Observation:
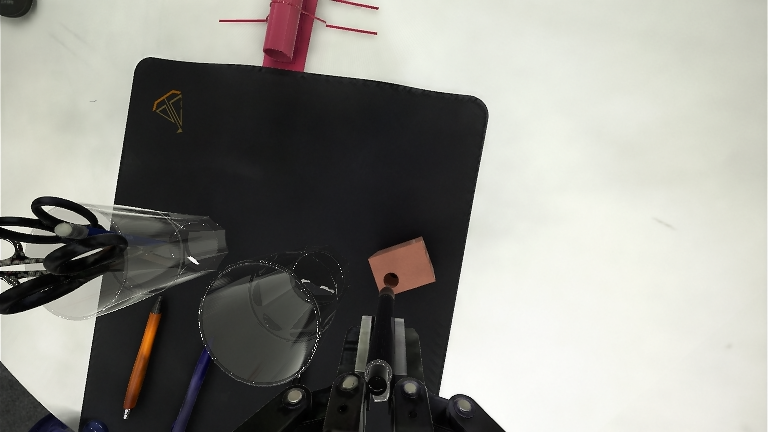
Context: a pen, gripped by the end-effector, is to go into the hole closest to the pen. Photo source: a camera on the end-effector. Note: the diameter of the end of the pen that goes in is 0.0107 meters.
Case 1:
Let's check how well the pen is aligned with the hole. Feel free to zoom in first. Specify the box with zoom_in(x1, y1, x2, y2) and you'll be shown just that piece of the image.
zoom_in(350, 240, 450, 340)
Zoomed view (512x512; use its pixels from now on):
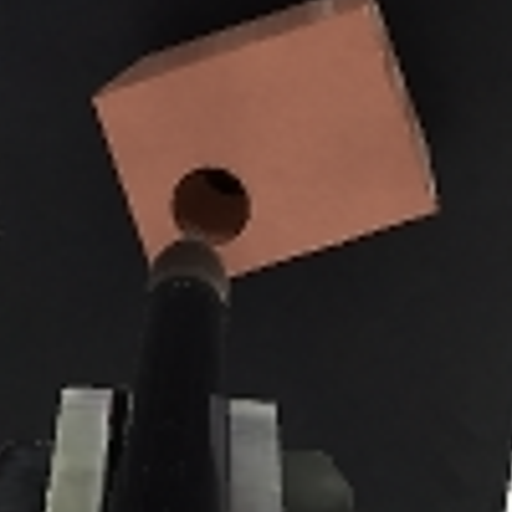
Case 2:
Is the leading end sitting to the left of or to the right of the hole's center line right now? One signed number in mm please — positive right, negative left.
-2.0
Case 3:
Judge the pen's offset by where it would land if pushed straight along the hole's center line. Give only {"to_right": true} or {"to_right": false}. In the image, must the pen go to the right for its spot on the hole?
{"to_right": true}
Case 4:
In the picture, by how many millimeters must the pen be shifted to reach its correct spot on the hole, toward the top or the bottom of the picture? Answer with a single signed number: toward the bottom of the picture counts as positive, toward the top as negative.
-4.1 mm
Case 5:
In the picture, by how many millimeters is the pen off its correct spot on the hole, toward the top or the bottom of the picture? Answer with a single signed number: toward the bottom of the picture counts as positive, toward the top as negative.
+4.1 mm
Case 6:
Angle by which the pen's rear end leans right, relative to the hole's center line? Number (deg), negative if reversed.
5
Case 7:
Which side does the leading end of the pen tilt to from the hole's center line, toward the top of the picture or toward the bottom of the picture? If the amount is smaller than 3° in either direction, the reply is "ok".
ok
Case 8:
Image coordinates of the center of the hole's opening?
(210, 206)
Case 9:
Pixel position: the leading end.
(192, 243)
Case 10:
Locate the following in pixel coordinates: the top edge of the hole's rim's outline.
(210, 166)
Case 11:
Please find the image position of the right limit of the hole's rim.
(250, 207)
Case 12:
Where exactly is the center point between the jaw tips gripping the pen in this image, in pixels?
(169, 471)
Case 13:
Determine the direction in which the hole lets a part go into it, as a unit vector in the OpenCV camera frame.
[0.13, 0.00, 0.99]
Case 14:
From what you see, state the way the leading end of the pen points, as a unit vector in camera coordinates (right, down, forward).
[0.04, -0.02, 1.00]
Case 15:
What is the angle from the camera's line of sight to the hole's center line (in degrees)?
13°
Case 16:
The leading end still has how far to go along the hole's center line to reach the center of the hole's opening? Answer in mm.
Unclear when looking along the axis: probably 0 to 15 mm. A look from the side would help.
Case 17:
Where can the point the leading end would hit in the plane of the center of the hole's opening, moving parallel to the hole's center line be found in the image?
(197, 233)
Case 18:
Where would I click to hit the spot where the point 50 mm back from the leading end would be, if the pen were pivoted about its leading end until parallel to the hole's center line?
(141, 340)
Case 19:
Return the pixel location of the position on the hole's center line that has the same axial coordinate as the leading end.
(205, 215)
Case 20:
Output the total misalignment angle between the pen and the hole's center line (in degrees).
5°
